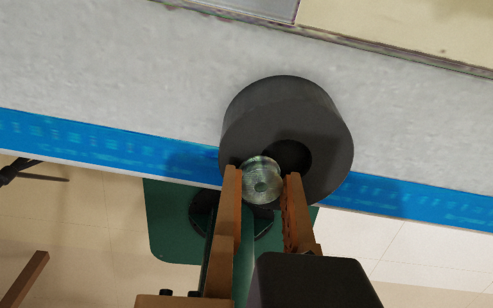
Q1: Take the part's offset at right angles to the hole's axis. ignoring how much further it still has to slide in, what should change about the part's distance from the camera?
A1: make it closer
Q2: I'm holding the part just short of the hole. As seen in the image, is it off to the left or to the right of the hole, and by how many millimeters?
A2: To the left, 13.0 mm
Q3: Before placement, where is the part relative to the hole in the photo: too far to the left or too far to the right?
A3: It's too far to the left.
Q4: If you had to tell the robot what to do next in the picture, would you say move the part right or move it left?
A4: I'd say move it right.
